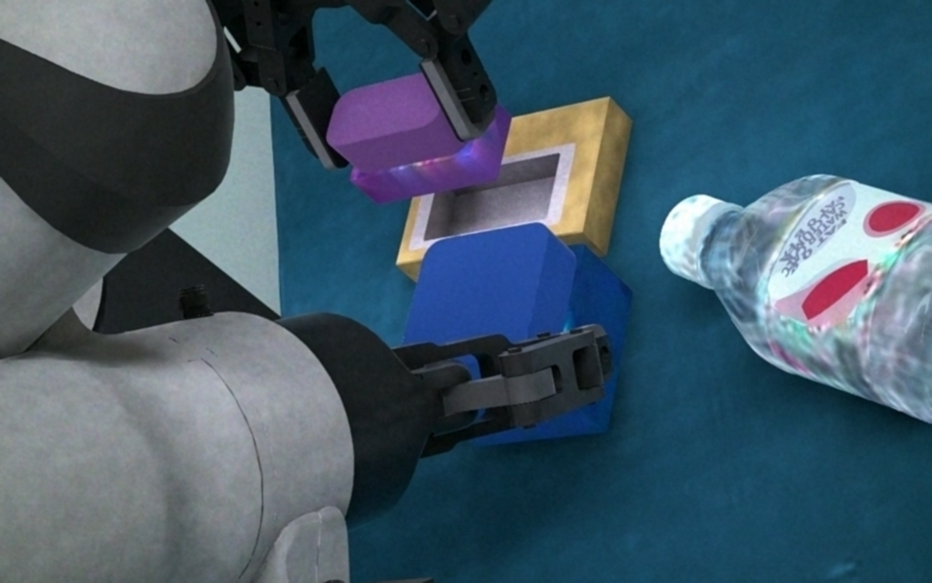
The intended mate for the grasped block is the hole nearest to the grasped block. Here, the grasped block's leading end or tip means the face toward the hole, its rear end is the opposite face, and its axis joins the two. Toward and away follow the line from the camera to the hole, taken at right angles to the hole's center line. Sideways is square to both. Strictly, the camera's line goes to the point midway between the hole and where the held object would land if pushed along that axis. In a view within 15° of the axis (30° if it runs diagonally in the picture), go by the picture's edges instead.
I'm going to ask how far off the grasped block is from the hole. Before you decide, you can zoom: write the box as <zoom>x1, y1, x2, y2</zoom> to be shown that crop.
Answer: <zoom>330, 100, 630, 400</zoom>
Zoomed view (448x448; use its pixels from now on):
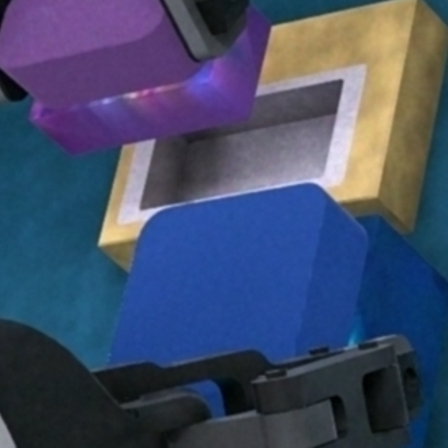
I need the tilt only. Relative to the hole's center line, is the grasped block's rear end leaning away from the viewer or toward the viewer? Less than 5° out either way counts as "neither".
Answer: neither
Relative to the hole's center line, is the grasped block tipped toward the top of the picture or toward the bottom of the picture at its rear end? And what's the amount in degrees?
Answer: down, 1°
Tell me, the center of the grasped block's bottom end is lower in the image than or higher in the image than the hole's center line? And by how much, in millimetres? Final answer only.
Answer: lower, 2.4 mm
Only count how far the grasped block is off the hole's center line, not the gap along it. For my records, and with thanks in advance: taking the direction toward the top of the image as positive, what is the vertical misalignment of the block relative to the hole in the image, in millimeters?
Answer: -2.4 mm
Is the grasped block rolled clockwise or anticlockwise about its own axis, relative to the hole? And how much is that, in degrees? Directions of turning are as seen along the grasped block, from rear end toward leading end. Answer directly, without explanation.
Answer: clockwise, 1°
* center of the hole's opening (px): (240, 145)
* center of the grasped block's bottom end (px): (169, 90)
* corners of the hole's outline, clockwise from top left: (161, 115), (344, 78), (323, 177), (138, 211)
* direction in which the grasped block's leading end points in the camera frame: [0.57, 0.49, 0.66]
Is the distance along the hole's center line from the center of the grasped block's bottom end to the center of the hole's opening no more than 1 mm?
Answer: no
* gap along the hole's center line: 33.2 mm
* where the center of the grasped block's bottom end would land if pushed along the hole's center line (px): (236, 154)
